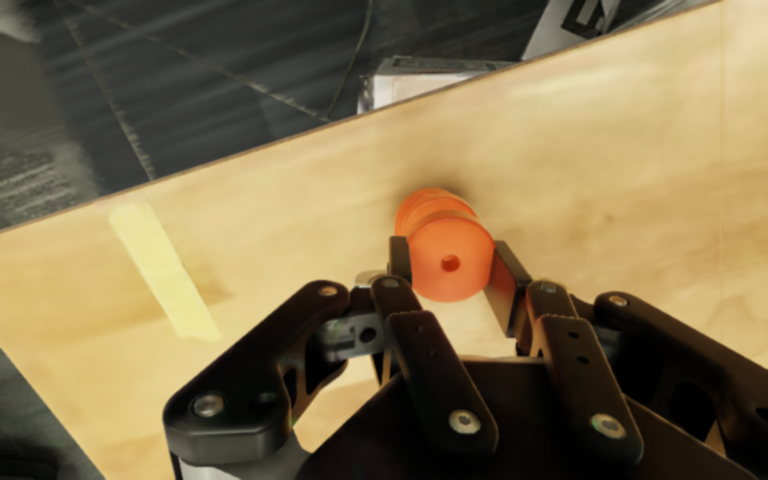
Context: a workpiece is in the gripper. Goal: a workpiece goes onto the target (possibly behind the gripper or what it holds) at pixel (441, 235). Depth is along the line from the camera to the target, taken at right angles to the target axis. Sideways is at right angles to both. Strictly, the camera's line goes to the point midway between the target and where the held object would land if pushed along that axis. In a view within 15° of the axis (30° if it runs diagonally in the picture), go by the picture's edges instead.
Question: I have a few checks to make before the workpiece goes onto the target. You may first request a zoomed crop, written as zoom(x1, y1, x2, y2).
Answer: zoom(340, 120, 550, 330)
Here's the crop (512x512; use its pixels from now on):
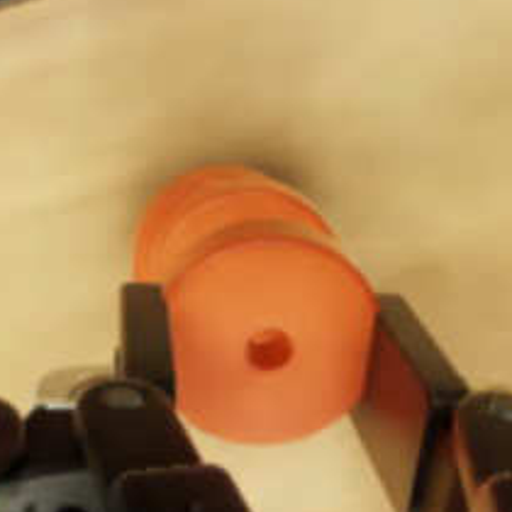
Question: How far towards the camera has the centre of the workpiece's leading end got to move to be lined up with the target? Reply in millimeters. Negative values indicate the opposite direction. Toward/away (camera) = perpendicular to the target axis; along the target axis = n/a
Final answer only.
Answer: -4.6
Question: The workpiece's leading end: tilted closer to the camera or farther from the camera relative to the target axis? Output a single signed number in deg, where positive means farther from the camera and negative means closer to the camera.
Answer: -1
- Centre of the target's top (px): (248, 281)
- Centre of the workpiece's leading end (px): (258, 320)
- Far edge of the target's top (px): (277, 362)
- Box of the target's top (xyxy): [154, 189, 343, 367]
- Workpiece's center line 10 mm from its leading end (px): (267, 347)
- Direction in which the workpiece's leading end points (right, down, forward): [0.00, -0.39, 0.92]
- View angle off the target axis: 23°
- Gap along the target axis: 27.6 mm
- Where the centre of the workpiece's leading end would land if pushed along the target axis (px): (238, 262)
